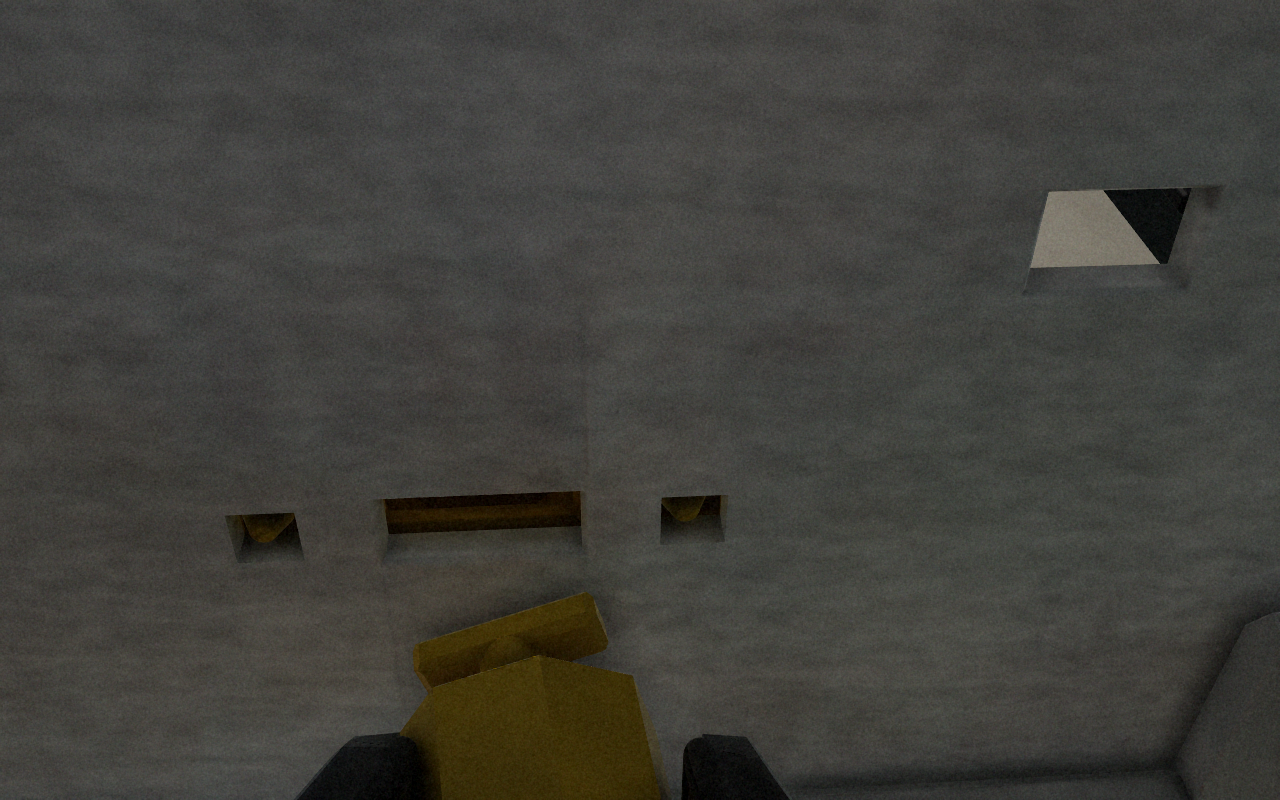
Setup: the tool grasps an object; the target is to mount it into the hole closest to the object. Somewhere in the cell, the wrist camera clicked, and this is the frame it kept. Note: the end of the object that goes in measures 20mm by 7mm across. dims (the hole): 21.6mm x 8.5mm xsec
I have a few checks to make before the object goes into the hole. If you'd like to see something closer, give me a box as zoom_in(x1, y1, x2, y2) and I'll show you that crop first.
zoom_in(240, 330, 710, 800)
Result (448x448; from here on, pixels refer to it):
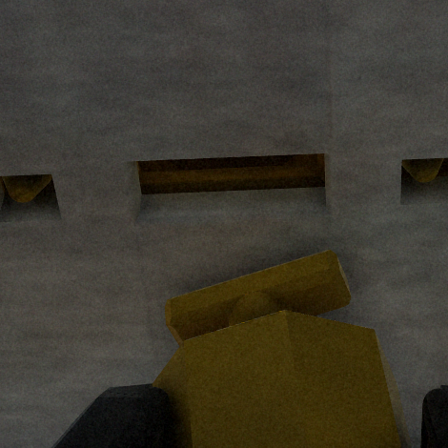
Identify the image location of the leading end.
(256, 286)
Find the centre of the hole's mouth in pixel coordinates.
(230, 189)
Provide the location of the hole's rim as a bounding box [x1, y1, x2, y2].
[129, 157, 326, 221]
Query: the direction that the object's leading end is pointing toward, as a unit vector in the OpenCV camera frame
[-0.19, -0.65, 0.73]
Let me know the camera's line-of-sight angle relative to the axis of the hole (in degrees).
45°
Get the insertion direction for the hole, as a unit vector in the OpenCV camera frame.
[-0.07, -0.63, 0.78]
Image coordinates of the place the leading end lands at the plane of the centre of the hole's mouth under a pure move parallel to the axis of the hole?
(256, 238)
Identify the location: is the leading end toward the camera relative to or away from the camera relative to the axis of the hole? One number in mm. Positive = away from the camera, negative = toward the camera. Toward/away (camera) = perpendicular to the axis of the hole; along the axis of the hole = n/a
8.0
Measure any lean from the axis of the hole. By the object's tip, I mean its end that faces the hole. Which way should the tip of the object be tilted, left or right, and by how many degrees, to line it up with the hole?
Right, 7 degrees
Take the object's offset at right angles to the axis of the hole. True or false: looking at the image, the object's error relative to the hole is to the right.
True
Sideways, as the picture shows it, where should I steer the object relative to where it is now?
Further left
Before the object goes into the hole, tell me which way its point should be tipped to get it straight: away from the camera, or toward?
Away
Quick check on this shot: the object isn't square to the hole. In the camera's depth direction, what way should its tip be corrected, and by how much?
Away from the camera, 2°
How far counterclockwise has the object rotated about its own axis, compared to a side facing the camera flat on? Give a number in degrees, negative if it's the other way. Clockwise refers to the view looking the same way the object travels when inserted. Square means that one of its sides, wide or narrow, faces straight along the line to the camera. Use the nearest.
12
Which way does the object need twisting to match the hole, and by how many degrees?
Clockwise, 14°
